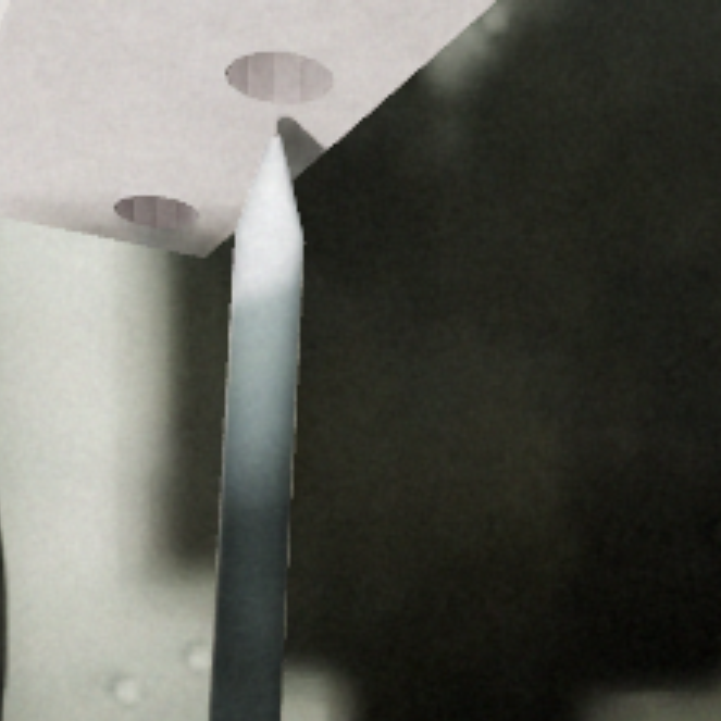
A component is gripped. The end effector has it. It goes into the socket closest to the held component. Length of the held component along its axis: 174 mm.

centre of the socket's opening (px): (280, 78)
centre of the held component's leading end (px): (274, 139)
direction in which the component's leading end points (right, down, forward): [0.03, -0.98, 0.18]
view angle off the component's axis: 59°
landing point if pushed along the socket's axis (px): (276, 100)

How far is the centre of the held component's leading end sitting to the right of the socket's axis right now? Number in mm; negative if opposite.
-0.2

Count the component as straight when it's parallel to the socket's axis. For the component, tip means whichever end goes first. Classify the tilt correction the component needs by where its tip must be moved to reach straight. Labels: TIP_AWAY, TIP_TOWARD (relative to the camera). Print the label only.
TIP_TOWARD

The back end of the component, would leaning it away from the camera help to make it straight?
Yes

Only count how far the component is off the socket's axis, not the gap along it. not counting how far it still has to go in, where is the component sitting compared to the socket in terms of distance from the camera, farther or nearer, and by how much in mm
farther, 3.5 mm

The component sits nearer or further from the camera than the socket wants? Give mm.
Further, 3.5 mm.
